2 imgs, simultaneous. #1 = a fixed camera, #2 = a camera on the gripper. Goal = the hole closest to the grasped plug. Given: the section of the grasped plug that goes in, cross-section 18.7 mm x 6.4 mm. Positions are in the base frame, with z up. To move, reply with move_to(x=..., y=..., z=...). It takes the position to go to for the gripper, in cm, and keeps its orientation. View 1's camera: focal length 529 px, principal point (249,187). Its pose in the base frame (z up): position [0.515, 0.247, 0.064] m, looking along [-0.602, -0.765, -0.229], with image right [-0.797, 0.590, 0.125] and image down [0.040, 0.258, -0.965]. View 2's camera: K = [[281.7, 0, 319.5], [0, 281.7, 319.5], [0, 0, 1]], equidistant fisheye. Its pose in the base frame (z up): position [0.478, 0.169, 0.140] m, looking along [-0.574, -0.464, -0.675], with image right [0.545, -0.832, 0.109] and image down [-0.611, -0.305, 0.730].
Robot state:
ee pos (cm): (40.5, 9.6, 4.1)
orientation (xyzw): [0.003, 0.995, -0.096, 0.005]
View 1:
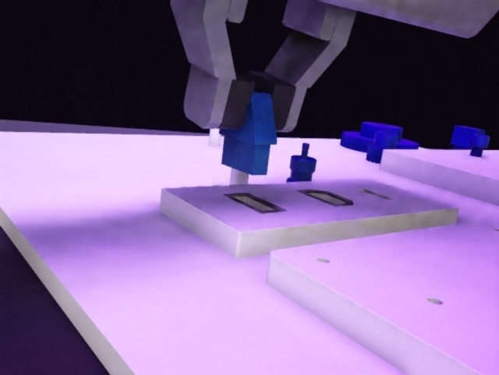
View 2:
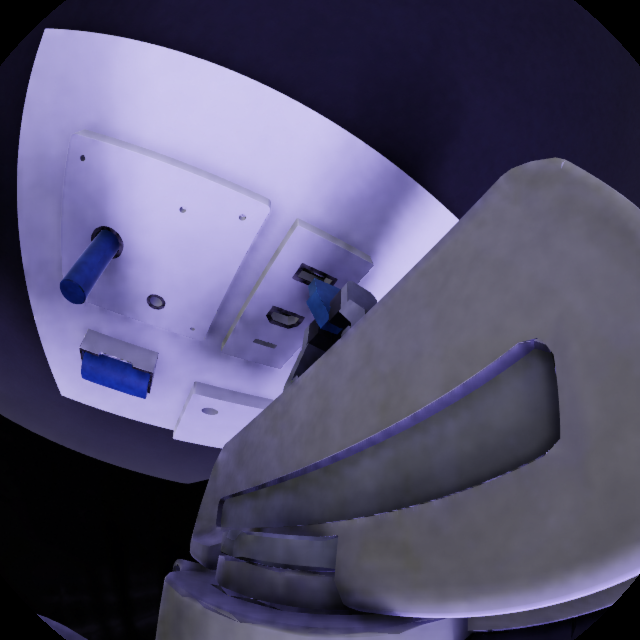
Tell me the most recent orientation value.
[0.003, 0.995, -0.096, 0.005]

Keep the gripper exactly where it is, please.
move_to(x=40.5, y=9.6, z=4.1)
